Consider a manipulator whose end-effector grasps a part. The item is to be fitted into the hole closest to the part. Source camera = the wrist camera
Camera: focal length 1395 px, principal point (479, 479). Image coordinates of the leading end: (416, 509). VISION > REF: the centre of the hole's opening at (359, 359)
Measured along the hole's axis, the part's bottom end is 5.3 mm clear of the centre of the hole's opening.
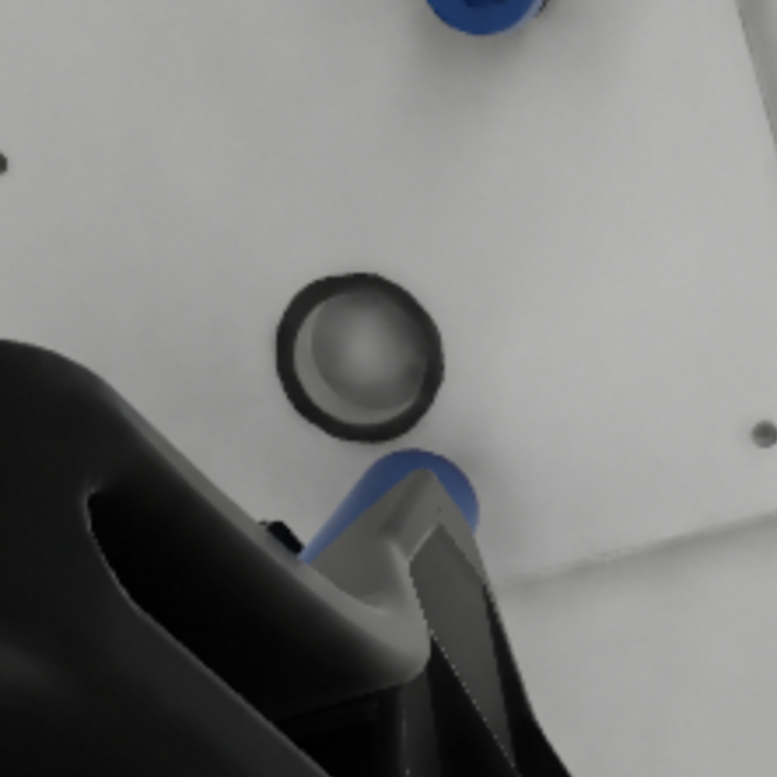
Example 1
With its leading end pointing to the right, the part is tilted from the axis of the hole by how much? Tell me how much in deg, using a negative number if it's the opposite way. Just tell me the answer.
0
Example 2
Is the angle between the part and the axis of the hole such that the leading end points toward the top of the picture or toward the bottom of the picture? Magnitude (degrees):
down, 1°
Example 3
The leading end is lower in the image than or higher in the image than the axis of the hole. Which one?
lower
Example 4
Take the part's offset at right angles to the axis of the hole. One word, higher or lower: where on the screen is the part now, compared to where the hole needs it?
lower
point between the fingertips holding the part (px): (355, 523)
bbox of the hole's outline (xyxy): [294, 292, 425, 425]
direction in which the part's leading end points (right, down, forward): [0.15, -0.28, 0.95]
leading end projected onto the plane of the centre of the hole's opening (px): (425, 496)
